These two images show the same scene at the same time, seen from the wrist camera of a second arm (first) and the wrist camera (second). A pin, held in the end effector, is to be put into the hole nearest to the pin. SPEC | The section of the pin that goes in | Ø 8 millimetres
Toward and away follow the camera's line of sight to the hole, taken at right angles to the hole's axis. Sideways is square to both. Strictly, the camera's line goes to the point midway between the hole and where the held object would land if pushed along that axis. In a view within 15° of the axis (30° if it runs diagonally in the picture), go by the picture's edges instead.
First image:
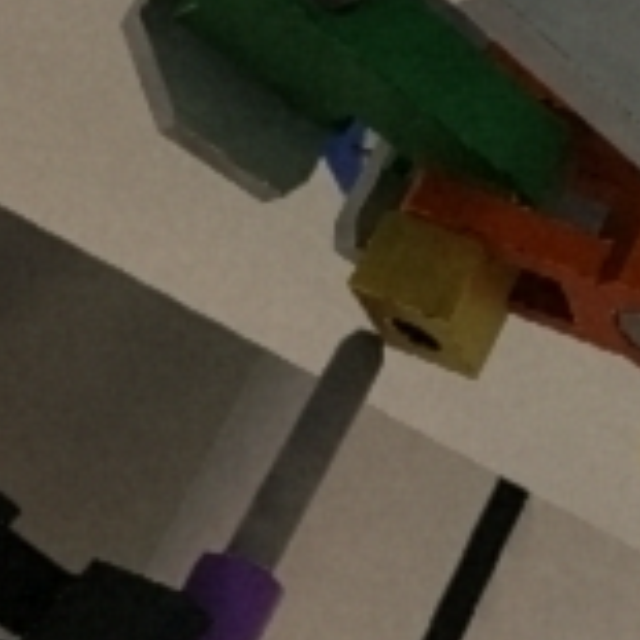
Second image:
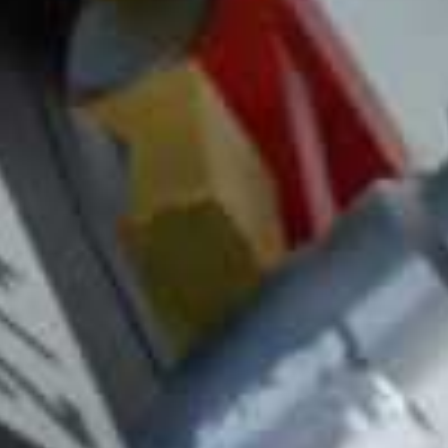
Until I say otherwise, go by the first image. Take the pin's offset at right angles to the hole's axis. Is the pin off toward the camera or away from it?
away
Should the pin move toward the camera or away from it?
toward
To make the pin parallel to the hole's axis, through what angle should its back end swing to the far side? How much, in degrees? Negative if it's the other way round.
16
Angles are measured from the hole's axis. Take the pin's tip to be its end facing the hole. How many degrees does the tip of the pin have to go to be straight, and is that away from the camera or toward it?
16°, toward the camera
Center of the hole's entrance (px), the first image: [414, 334]
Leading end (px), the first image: [370, 337]
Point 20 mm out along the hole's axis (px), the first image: [364, 431]
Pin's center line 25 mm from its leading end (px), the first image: [312, 444]
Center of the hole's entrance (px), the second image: [80, 176]
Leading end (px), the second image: [112, 204]
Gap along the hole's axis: 2.1 mm
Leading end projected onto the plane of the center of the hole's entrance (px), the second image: [124, 221]
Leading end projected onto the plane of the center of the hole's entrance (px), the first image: [375, 327]
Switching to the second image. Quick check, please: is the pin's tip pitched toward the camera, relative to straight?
Yes
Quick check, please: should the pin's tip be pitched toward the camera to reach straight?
No
